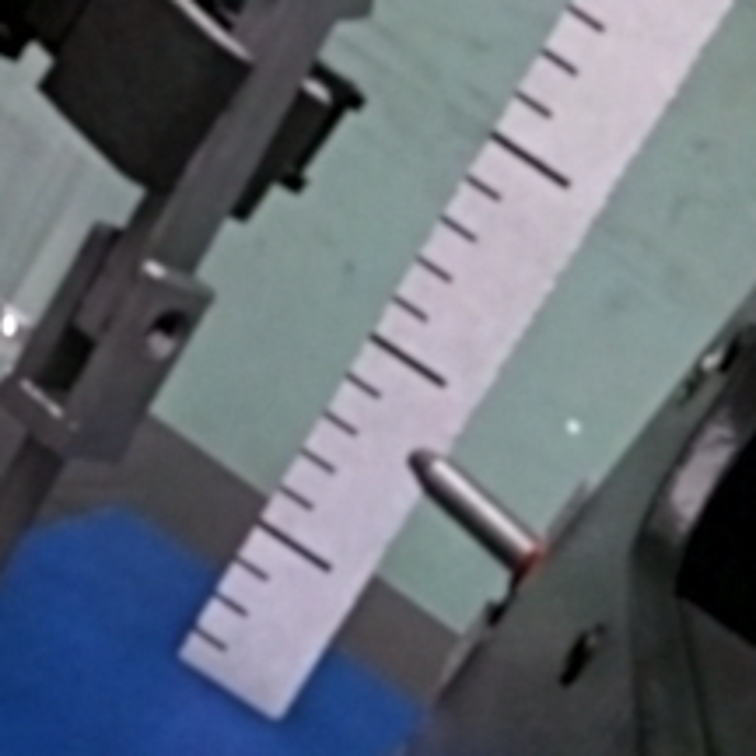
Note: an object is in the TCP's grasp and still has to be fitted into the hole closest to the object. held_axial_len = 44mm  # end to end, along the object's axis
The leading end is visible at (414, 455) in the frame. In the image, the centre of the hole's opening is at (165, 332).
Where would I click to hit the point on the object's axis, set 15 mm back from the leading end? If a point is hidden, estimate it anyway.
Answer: (500, 533)

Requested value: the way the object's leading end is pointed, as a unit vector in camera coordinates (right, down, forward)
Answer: [-0.65, -0.63, 0.42]

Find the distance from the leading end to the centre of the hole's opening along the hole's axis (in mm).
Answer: 36.7

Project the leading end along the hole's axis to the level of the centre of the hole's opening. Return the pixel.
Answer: (197, 279)

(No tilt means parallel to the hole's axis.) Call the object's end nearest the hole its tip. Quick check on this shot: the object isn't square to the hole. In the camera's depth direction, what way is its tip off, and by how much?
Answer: Away from the camera, 8.4°

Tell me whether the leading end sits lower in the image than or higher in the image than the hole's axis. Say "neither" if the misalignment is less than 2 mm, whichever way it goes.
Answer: higher

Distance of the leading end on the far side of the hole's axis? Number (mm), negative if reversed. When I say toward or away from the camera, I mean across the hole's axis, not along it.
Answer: -1.6
